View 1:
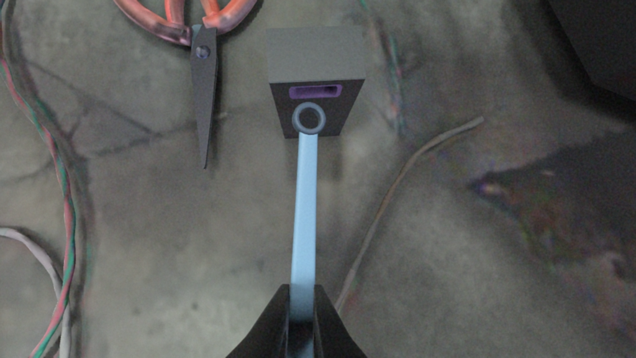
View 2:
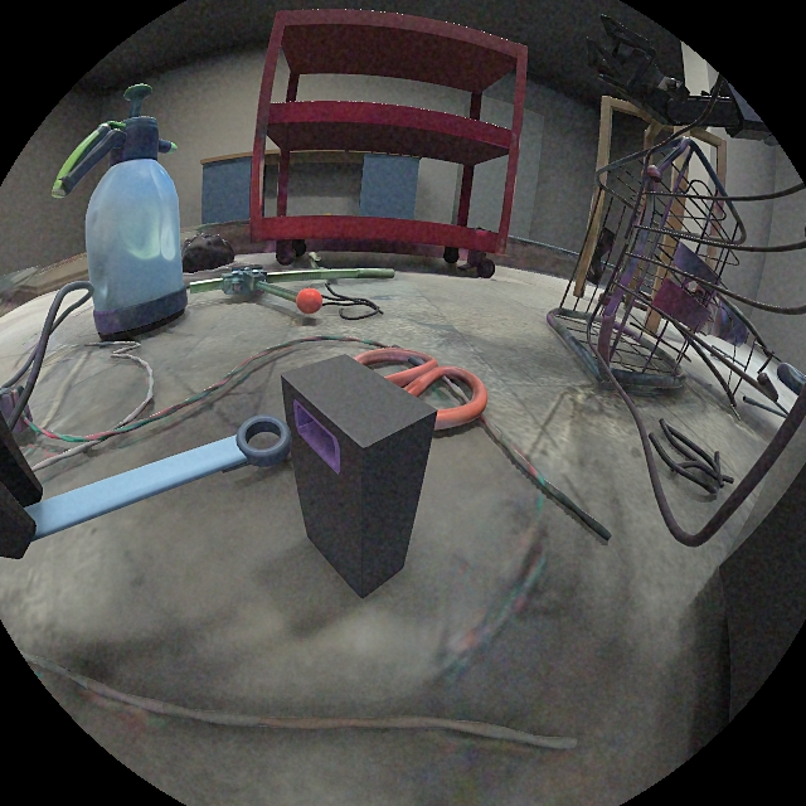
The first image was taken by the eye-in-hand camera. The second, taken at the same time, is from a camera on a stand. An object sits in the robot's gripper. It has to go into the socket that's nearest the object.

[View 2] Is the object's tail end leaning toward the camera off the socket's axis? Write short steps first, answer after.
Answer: Leading end at (289, 431)
50 mm back along its center line: (107, 495)
If it were straight, that would be at (106, 509)
The difference has a component of 5.2 px away from the camera
At about 1.17 px/mm, that's 5.2 / 1.17 = 4.4 mm
Its tail end leans asin(4.4 / 50) = 5° that way, so its leading end points toward the camera
So: No
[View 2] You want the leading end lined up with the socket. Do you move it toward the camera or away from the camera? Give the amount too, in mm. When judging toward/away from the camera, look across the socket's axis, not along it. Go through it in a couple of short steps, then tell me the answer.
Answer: View 2: leading end at (289, 431), socket at (315, 435)
View 1: leading end at (309, 103), socket at (315, 92)
Let g be the gap along the axis, d the offset away from view 2's camera, and s the offset downward in view 2
s ≈ -3.5 mm
In view 2 it looks 5.6 mm out along the axis: 0.93 g + 0.37 d + 0.01 s = 5.6
In view 1 it looks -2.8 mm across the axis (right is positive): -0.8 d + 0.6 s = -2.8
Solving: g = 5.7 mm, d = 0.9 mm
So: 0.9 mm toward
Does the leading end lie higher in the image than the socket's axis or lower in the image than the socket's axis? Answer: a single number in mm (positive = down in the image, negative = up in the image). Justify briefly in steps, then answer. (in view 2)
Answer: Leading end at (289, 431), socket at (315, 435)
Gap along the axis ≈ 5.8 mm
Pushed straight in, it lands at (308, 423)
Its miss has a component of 13.5 px up in the image
Scale that way ≈ 3.9 px/mm
Offset = 13.5 / 3.9 = 3.5 mm
So: -3.5
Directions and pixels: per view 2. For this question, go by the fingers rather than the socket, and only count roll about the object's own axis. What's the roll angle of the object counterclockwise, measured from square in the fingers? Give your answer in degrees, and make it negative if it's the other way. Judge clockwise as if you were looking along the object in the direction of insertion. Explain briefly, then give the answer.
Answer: Across its leading end, its midline runs from (283, 420) to (295, 443)
Square in the fingers, that would run from (283, 422) to (295, 440)
So it's rolled about 11° clockwise
So: -11
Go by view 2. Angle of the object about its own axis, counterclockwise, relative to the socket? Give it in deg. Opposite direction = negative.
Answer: -11
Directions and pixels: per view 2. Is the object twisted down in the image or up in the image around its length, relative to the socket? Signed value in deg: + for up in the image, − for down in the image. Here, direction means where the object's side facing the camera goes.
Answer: -11
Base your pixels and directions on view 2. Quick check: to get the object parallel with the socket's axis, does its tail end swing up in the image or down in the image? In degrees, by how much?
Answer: 4° down
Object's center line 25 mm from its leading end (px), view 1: (307, 162)
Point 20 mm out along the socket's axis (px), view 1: (318, 137)
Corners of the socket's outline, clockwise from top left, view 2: (296, 403), (334, 439), (335, 469), (299, 431)
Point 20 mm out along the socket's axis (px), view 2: (244, 466)
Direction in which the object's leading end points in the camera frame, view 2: [0.78, -0.28, 0.56]
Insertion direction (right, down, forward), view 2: [0.71, -0.32, 0.63]
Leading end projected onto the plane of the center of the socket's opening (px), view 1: (308, 90)
